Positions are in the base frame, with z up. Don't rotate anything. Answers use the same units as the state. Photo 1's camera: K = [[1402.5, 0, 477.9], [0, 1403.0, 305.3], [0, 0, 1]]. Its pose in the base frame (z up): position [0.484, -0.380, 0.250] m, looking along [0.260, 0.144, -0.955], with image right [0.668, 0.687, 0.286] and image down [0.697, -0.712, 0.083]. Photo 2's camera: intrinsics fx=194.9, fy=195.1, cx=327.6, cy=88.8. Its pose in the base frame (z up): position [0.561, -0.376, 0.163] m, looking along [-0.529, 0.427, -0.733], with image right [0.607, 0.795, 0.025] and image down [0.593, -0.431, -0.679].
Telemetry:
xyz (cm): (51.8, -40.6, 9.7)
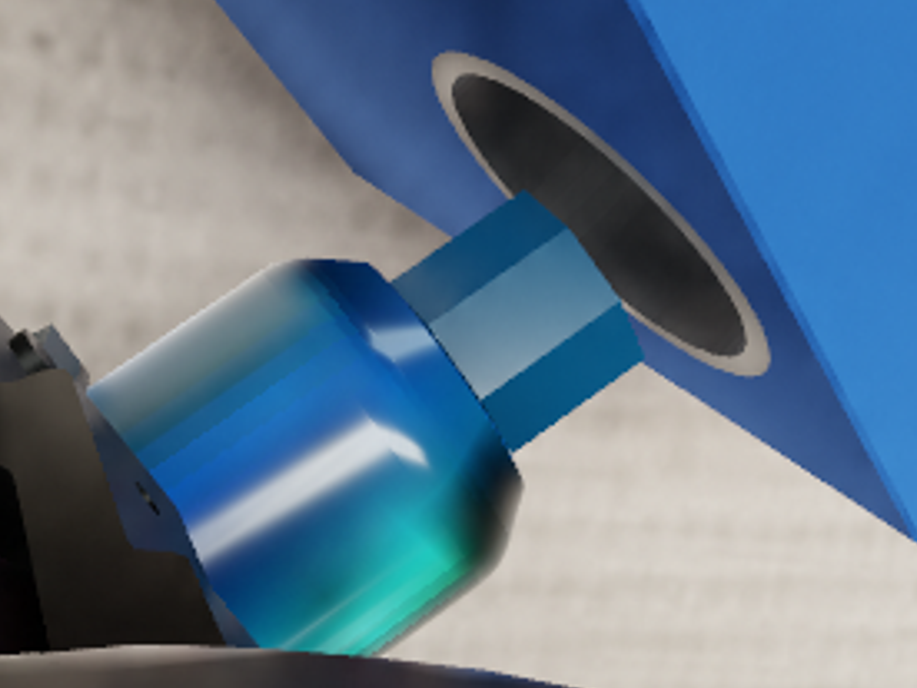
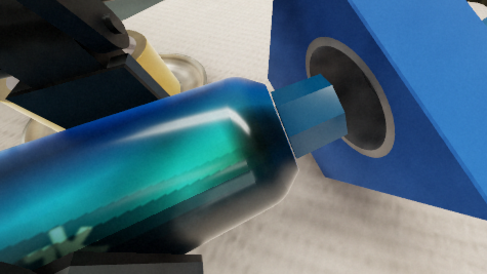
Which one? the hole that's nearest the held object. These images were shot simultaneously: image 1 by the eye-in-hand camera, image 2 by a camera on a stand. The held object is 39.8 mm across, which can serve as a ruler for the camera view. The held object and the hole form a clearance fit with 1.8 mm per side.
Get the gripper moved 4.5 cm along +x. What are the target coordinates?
(56.3, -40.6, 9.7)
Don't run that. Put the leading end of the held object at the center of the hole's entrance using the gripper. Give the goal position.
(51.6, -39.9, 9.3)
